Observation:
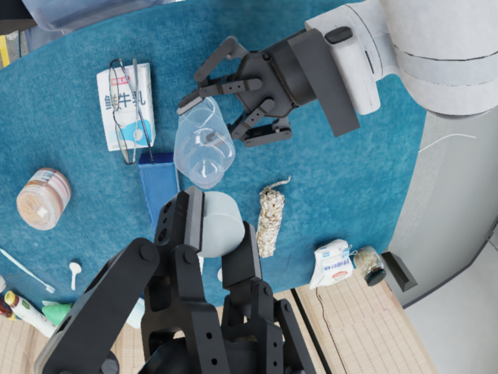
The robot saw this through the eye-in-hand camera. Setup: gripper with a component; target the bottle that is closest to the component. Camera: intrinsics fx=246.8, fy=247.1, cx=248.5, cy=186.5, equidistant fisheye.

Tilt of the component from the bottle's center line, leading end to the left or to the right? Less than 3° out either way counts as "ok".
ok

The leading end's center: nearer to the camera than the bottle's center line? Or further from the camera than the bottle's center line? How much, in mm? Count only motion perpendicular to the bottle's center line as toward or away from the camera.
7.5 mm nearer

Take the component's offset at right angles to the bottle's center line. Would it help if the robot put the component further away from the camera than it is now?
Yes
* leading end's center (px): (209, 215)
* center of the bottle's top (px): (206, 174)
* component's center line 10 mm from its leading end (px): (212, 227)
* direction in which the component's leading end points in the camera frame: [-0.24, -0.57, 0.79]
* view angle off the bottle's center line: 31°
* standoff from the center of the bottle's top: 58.0 mm
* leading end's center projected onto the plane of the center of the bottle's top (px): (203, 166)
